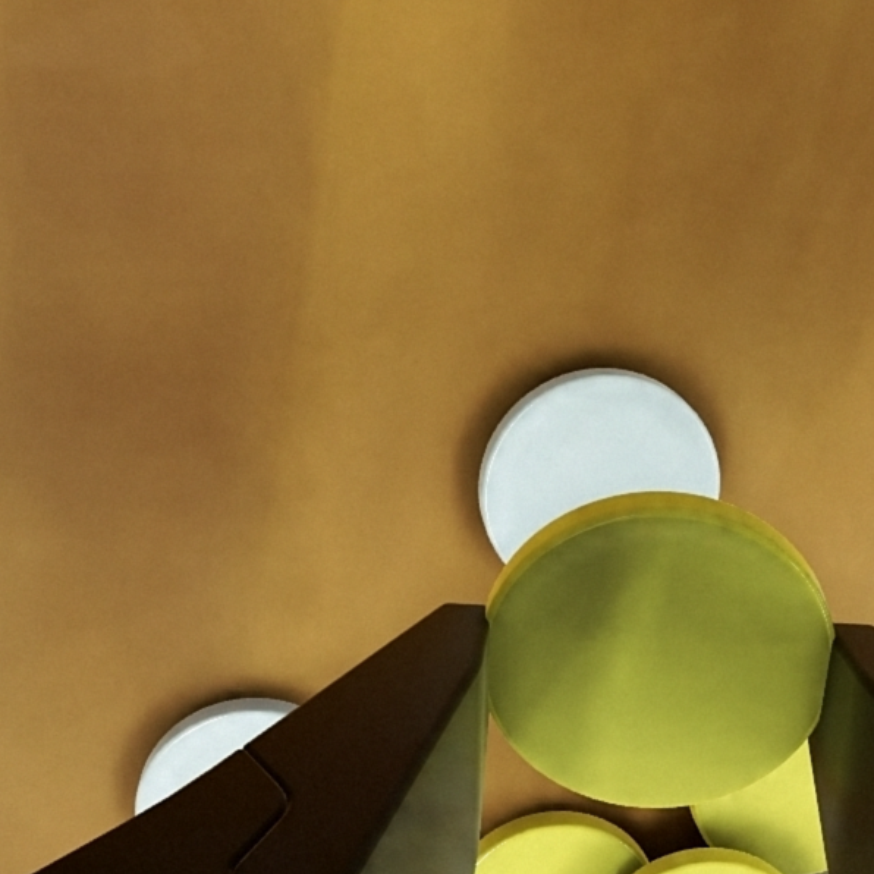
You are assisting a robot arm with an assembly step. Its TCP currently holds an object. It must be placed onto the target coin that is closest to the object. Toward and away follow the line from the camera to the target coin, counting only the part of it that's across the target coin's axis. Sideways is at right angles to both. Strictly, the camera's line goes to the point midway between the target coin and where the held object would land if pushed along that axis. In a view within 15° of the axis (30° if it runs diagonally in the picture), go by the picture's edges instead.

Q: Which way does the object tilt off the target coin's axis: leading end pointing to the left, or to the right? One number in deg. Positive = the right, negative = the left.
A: 13
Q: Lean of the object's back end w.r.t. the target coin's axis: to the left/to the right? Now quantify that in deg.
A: left, 13°
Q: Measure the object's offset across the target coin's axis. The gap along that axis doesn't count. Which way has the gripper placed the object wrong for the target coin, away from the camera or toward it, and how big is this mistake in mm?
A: Toward the camera, 5 mm.
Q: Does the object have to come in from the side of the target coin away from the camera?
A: No
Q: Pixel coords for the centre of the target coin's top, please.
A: x=602, y=493
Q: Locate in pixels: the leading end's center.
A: x=653, y=644
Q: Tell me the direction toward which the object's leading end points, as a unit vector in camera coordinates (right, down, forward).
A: [0.06, -0.44, 0.90]
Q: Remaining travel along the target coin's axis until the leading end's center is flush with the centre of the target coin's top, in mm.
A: 46 mm
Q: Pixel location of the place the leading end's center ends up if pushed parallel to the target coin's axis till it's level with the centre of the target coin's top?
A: x=558, y=473
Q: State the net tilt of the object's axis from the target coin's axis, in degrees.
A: 13°
